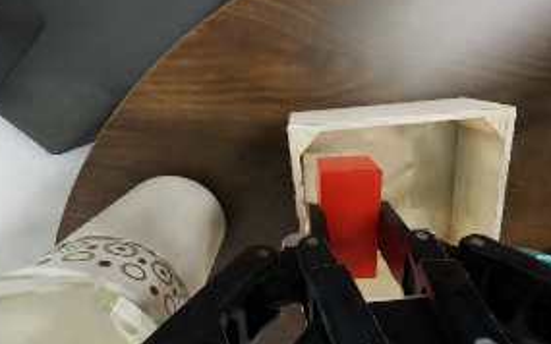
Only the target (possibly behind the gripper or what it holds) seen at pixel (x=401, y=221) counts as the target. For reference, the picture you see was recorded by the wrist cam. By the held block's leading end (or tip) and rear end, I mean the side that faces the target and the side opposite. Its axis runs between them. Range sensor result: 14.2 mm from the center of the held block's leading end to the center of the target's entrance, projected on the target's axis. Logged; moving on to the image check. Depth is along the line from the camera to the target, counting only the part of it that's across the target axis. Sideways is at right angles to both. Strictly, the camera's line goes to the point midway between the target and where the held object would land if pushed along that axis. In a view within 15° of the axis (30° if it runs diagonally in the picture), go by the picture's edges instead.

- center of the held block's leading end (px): [342, 206]
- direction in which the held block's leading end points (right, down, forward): [-0.07, -0.34, 0.94]
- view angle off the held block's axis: 24.4°
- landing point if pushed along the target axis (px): [338, 197]
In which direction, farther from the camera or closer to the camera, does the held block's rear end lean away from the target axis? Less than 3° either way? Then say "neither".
neither
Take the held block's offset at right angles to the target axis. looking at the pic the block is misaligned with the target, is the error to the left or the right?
to the left
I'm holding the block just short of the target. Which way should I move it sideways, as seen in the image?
Right.
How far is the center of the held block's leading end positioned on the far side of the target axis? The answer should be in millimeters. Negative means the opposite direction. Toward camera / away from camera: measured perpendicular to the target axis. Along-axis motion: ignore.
-34.6
